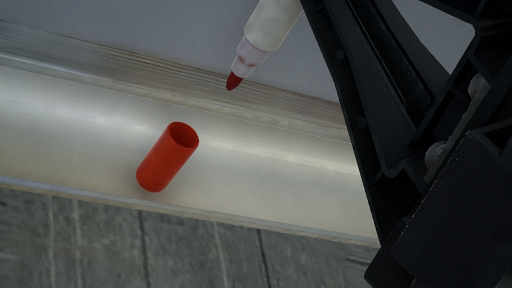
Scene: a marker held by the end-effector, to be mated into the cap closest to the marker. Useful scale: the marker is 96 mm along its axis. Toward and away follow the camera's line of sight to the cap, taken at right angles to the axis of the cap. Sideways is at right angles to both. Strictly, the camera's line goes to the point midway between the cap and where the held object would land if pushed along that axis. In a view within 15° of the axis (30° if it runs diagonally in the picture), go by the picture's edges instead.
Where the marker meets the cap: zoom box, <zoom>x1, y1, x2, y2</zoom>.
<zoom>150, 0, 320, 170</zoom>
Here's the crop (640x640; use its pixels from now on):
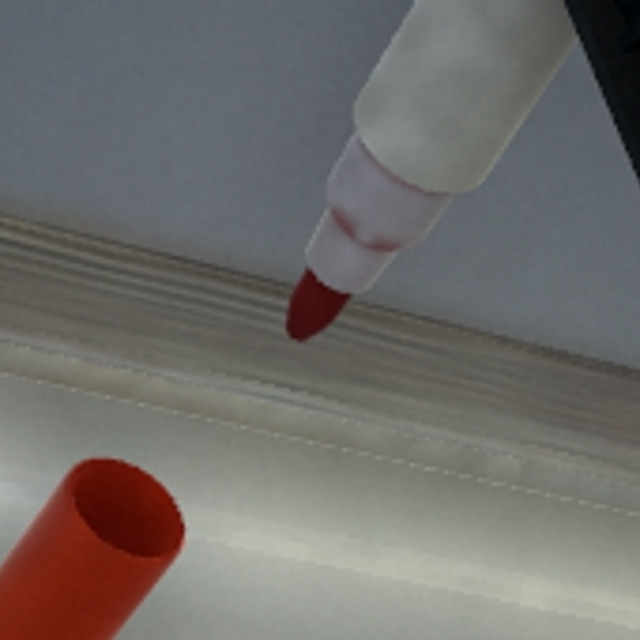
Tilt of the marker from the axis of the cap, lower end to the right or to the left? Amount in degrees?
5° right
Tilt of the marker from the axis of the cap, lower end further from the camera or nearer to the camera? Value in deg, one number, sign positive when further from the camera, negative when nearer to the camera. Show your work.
If it were straight, the marker would be seen about 53° from end-on
It's seen about 55° from end-on
Its rear end leans 55 - 53 = 2° further from the camera, so its lower end points nearer to the camera
So: -2
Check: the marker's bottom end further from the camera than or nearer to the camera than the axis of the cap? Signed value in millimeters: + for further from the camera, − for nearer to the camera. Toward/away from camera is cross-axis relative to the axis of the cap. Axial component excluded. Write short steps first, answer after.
Lower end at (294, 336), cap at (126, 509)
Gap along the axis ≈ 20.7 mm
Pushed straight in, it lands at (163, 503)
Its miss has a component of 26.8 px further from the camera
Scale that way ≈ 8.35 px/mm
Offset = 26.8 / 8.35 = 3.2 mm
So: +3.2
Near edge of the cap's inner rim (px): (102, 539)
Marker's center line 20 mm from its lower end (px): (416, 145)
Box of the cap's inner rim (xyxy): [75, 463, 176, 555]
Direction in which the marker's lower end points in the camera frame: [-0.45, 0.66, 0.60]
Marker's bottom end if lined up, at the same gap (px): (257, 341)
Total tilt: 5°
